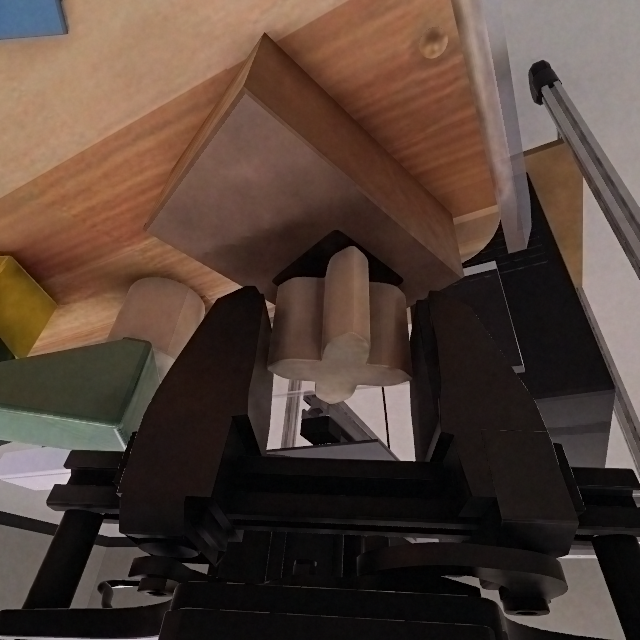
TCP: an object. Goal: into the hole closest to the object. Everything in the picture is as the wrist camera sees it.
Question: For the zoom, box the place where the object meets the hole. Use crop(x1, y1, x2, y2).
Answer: crop(230, 150, 490, 410)
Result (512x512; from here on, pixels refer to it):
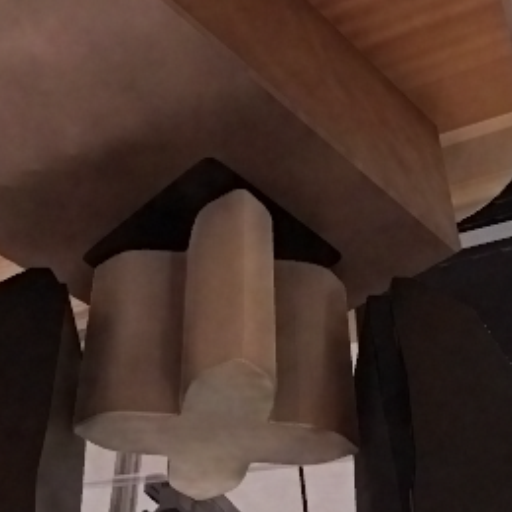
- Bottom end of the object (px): [220, 278]
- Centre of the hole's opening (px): [210, 258]
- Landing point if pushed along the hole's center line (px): [220, 266]
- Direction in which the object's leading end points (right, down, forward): [0.05, -0.81, 0.58]
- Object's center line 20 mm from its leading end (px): [217, 407]
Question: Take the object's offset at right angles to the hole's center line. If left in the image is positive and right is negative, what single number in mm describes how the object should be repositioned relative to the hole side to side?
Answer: +1 mm
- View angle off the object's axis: 50°
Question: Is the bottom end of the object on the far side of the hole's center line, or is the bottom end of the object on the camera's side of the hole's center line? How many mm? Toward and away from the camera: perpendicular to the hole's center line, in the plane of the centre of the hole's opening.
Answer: Far side, 2 mm
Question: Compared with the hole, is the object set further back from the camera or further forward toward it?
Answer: Further back
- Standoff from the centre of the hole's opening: 2 mm
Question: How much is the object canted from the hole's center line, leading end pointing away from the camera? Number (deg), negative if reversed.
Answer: -1
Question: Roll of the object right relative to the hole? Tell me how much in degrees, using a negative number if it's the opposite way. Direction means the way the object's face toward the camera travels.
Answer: 8
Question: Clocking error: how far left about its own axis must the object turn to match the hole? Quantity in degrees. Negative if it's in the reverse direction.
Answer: 8
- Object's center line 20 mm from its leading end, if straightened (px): [214, 405]
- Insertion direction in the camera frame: [0.07, -0.80, 0.60]
